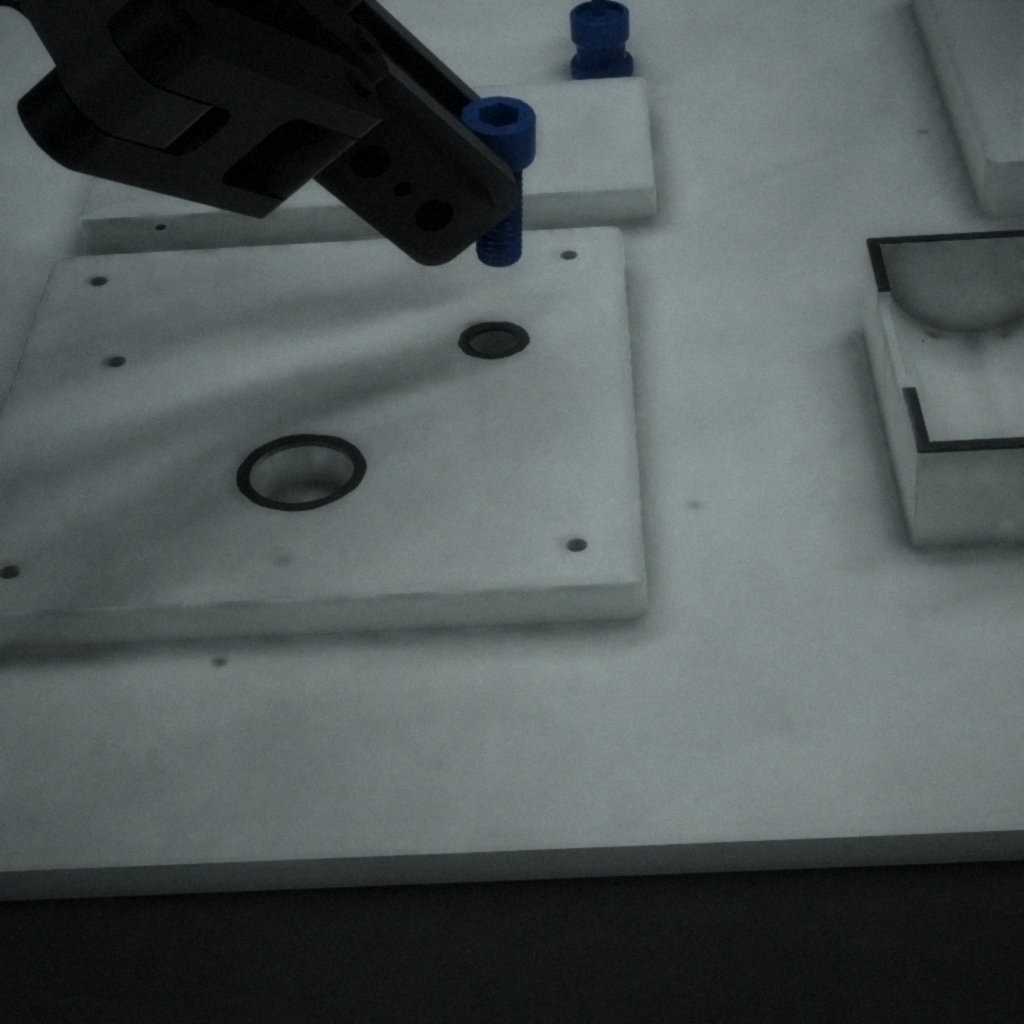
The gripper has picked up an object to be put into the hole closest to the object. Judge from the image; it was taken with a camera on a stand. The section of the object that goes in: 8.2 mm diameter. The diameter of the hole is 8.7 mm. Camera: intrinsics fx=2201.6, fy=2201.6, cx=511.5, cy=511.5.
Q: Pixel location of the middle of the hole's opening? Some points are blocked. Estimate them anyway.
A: [493, 339]
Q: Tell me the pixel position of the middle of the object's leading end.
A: [498, 254]
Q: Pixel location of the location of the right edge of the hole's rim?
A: [518, 337]
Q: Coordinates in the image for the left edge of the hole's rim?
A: [469, 342]
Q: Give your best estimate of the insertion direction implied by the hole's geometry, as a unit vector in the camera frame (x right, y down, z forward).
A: [0.07, 0.80, 0.60]
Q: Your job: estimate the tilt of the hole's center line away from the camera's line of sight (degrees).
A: 57.9
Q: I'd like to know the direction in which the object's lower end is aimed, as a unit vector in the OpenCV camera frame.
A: [0.00, 0.75, 0.66]
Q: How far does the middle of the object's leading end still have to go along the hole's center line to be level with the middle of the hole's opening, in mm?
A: 15.3 mm
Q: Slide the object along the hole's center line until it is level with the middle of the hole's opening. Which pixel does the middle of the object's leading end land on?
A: [504, 327]
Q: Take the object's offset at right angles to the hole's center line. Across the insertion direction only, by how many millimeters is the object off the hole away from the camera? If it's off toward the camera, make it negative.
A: +3.8 mm
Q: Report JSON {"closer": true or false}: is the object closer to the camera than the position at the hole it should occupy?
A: {"closer": false}
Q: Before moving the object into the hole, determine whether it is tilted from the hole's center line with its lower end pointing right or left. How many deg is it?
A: 3.6° left
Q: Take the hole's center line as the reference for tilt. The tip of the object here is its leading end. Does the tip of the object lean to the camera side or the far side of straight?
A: It leans to the far side, by 4.7°.
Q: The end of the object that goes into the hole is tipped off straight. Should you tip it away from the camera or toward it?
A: toward
